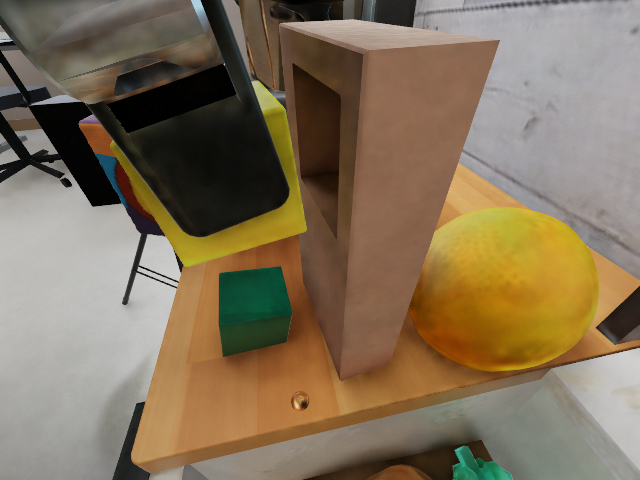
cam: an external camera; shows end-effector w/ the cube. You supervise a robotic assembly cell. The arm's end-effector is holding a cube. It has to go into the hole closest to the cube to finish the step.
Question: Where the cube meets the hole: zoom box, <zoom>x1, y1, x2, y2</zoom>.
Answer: <zoom>170, 0, 500, 330</zoom>
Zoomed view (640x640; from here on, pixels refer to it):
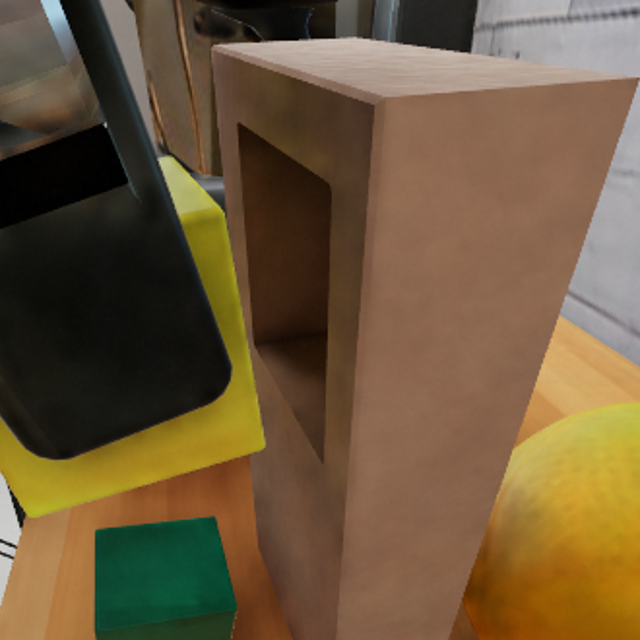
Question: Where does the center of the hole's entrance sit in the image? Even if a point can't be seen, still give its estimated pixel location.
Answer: (279, 291)
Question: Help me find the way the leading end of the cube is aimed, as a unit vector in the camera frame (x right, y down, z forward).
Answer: [0.94, -0.29, 0.18]
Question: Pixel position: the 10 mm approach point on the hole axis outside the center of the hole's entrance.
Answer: (205, 303)
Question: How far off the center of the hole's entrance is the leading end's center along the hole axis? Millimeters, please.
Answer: 8.1 mm
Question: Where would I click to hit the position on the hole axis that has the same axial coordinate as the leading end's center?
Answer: (220, 301)
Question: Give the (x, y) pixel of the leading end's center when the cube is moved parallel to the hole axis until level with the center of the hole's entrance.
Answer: (279, 289)
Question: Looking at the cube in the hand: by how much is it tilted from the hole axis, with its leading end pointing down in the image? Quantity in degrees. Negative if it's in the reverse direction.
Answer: -4.2
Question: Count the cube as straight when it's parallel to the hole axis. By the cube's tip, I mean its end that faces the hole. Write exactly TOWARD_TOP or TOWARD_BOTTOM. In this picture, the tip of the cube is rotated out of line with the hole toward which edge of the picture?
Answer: TOWARD_TOP
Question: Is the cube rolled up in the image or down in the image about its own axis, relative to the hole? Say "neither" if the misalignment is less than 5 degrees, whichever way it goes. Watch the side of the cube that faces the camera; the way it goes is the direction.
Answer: neither
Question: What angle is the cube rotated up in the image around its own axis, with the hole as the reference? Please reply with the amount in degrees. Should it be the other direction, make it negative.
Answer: 2.3
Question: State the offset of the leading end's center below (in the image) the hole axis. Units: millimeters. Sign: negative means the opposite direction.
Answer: -0.2
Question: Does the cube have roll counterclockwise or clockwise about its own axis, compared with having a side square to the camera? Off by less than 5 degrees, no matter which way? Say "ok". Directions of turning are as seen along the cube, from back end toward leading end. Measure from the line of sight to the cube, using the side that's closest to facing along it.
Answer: clockwise
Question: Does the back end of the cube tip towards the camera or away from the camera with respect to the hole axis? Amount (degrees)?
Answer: away, 1.4 degrees
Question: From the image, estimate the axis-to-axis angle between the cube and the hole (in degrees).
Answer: 4.5 degrees
